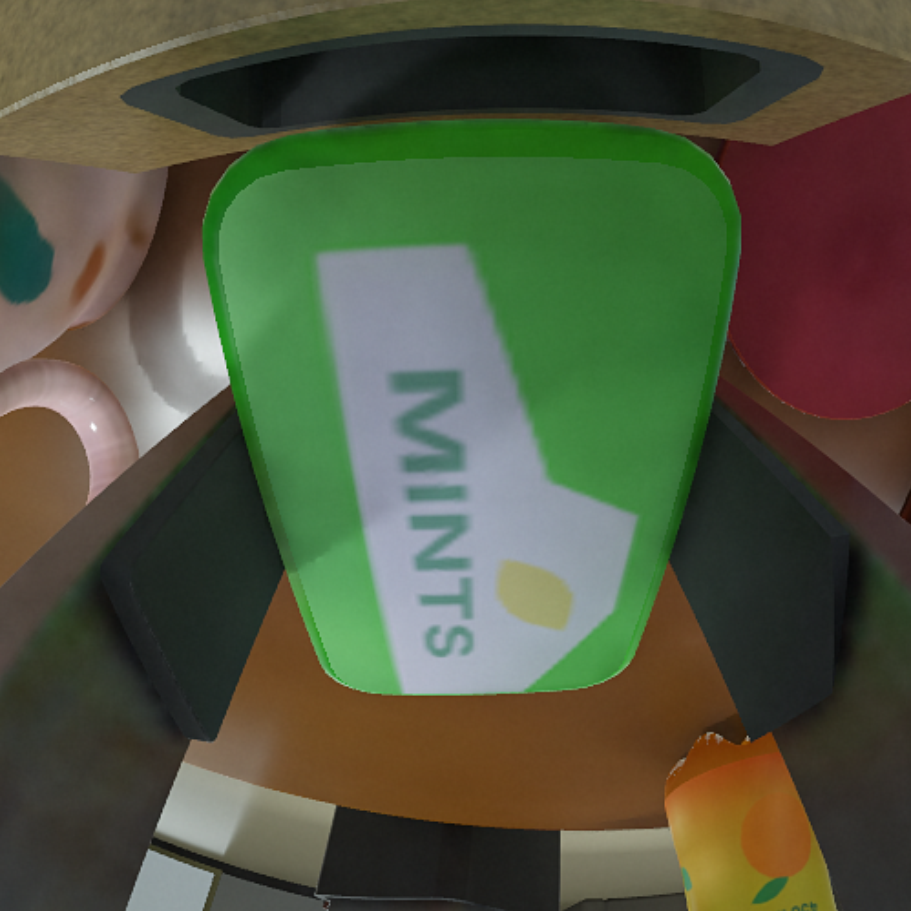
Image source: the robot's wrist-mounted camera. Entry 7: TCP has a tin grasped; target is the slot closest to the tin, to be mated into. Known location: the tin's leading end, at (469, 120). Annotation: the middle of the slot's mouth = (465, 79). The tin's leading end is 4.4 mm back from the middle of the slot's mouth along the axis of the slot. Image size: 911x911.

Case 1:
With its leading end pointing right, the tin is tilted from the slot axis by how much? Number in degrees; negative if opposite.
0

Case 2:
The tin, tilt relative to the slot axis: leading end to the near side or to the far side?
Near side

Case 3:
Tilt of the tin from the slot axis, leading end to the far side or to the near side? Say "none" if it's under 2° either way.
Near side

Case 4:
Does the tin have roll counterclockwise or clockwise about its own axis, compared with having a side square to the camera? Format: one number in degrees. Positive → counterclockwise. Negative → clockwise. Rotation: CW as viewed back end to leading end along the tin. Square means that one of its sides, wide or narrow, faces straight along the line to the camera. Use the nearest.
-1

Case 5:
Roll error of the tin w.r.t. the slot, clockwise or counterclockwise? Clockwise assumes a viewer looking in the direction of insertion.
Clockwise

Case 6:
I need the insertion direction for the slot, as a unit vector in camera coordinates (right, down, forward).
[-0.02, -0.96, -0.27]

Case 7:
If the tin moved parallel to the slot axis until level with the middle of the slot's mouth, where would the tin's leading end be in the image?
(468, 79)
